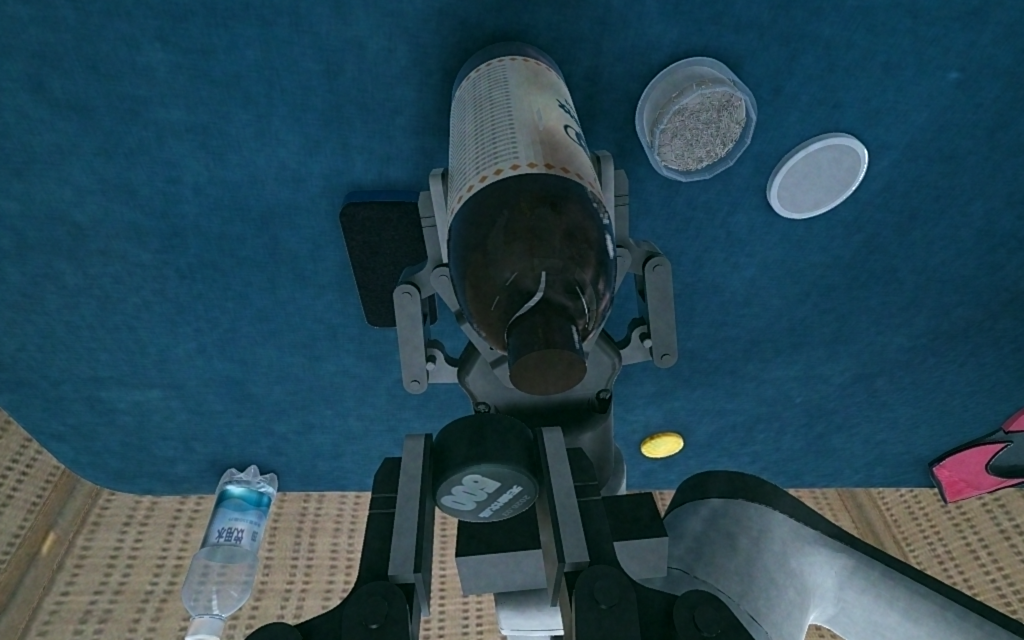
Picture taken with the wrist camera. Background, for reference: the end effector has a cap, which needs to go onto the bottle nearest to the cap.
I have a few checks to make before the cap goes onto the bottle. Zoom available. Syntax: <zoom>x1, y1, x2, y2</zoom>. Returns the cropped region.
<zoom>280, 270, 650, 640</zoom>
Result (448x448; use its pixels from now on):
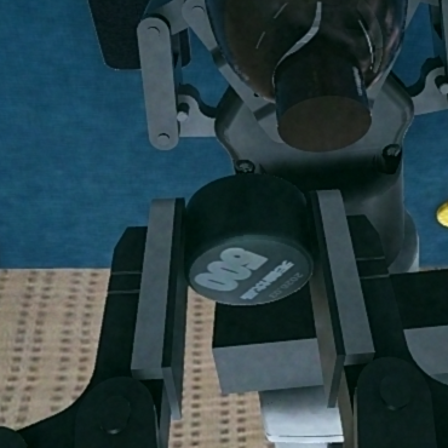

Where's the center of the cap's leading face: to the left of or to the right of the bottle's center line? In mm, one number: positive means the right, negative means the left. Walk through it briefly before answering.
Leading end at x=246, y=211, bottle at x=324, y=125
Gap along the axis ≈ 21.5 mm
Pushed straight on, it lands at x=244, y=135
Its miss has a component of 80.7 px to the left
Scale that way ≈ 3.93 px/mm
Offset = 80.7 / 3.93 = 20.5 mm
So: -20.5

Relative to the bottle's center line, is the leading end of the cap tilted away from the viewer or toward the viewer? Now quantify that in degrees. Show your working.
If it were straight, the cap would be seen about 61° from end-on
It's seen about 54° from end-on
Its tail end leans 61 - 54 = 7° toward the viewer, so its leading end points away from the viewer
So: 7° away

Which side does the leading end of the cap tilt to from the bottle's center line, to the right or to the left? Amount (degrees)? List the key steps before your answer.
Leading end at x=246, y=211
10 mm back along its center line: x=248, y=250
If it were straight, that would be at x=248, y=252
The difference has a component of 1.0 px to the right
At about 4.57 px/mm, that's 1.0 / 4.57 = 0.2 mm
Its tail end leans asin(0.2 / 10) = 1° that way, so its leading end points to the left
So: 1° left

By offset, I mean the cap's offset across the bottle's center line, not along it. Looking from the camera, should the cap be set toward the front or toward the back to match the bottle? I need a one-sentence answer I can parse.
It should be set toward the front.

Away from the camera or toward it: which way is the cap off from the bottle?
away
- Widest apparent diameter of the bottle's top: 95 px
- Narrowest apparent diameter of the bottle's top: 56 px
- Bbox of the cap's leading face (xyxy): [185, 172, 306, 246]
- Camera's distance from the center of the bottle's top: 15.5 cm
